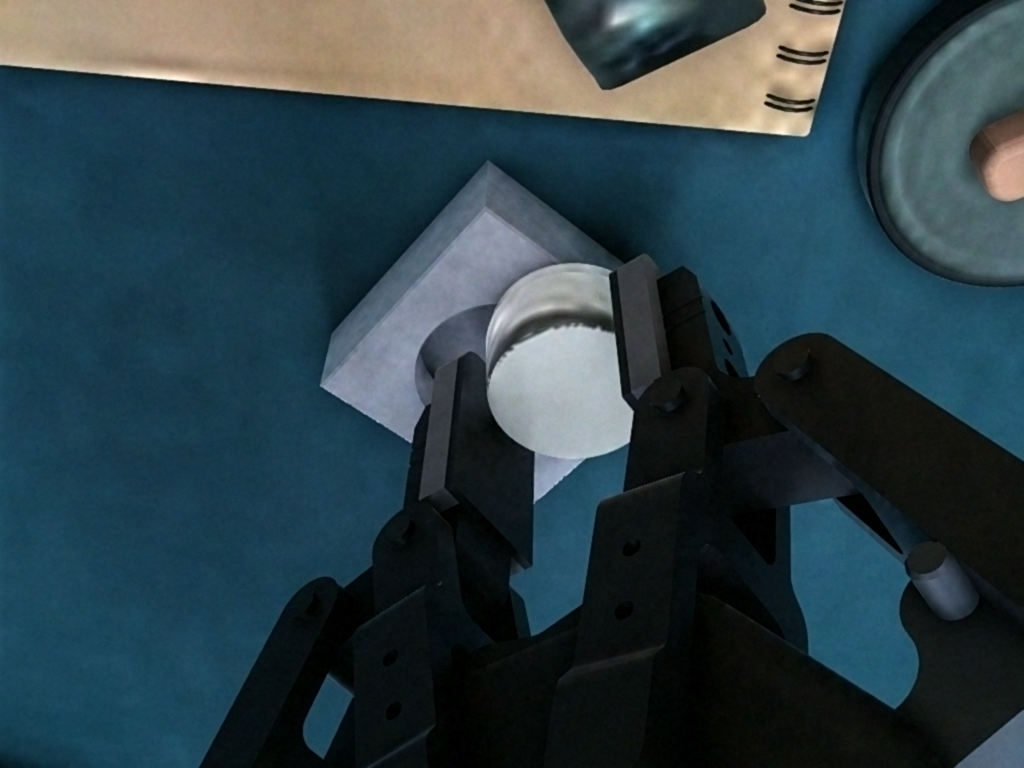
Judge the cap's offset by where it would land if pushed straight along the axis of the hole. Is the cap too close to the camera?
Yes.
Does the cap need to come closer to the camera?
No.
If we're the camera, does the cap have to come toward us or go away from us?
away from us
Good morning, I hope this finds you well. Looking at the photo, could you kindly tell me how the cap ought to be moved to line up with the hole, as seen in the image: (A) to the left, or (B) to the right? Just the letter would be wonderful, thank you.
A
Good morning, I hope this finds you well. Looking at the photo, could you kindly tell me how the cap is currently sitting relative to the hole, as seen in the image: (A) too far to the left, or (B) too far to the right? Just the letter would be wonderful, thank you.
B
